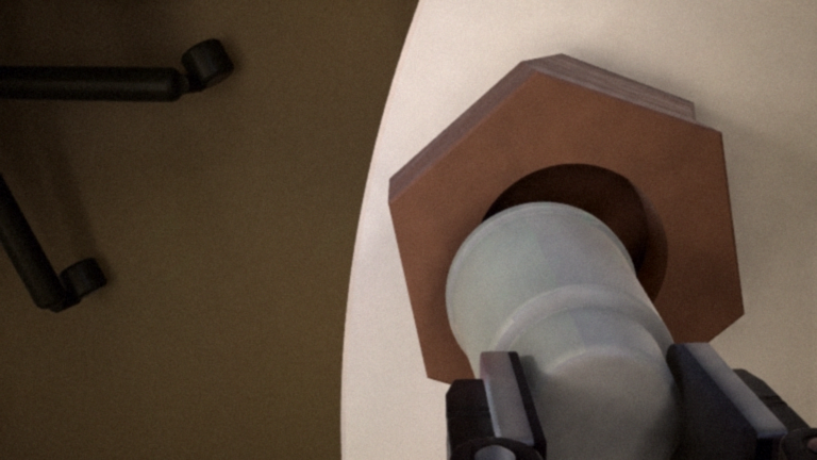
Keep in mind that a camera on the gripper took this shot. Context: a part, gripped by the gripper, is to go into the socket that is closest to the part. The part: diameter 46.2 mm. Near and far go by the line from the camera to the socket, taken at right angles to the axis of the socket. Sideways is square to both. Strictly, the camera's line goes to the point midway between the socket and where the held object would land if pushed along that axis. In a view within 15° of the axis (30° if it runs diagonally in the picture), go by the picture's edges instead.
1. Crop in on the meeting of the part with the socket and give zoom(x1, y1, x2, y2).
zoom(290, 10, 740, 460)
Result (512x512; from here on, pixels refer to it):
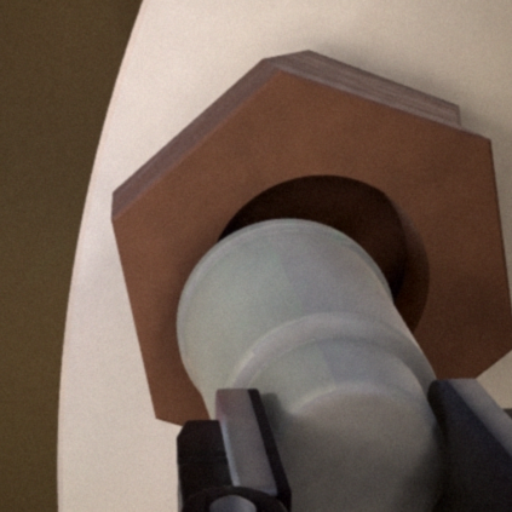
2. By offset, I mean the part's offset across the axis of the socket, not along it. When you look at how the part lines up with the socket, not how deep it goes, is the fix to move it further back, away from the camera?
No
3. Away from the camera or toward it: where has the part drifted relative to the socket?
Away from it
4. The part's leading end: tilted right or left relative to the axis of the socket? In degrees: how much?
0.4° left
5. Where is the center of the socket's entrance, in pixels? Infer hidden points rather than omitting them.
(318, 284)
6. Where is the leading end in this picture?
(283, 321)
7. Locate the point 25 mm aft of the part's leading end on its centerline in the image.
(303, 363)
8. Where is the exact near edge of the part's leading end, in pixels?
(233, 231)
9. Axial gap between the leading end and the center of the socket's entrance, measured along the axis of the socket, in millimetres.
3.9 mm
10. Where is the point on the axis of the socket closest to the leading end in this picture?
(321, 289)
